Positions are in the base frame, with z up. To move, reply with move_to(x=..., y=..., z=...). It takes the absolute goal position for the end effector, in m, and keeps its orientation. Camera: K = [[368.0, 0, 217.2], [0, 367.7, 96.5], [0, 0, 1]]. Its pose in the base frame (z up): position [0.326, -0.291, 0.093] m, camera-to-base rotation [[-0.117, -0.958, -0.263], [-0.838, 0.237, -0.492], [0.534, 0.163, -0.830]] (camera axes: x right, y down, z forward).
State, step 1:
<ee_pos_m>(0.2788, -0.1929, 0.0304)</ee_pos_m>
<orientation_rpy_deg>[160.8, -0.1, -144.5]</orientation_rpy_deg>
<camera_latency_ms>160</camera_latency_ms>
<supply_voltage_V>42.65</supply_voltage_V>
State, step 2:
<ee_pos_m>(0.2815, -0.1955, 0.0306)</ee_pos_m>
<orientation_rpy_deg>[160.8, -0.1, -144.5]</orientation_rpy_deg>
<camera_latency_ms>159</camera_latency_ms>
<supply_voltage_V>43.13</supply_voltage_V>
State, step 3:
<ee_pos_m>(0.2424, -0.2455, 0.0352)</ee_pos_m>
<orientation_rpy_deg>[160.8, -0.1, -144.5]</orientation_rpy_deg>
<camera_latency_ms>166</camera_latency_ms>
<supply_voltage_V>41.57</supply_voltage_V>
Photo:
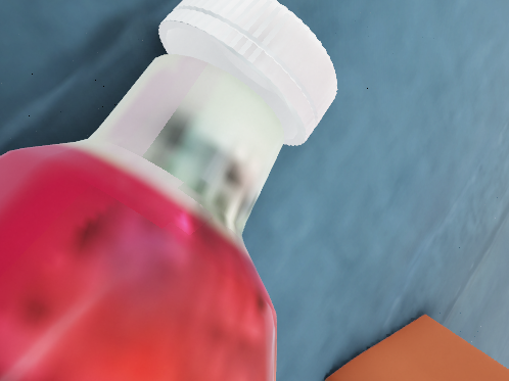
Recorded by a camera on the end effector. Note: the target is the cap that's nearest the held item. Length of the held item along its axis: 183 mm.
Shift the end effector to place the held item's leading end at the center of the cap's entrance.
move_to(x=0.2463, y=-0.2485, z=0.0368)
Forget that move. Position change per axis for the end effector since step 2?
(-0.0391, -0.0500, 0.0046)
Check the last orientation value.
[160.8, -0.1, -144.5]
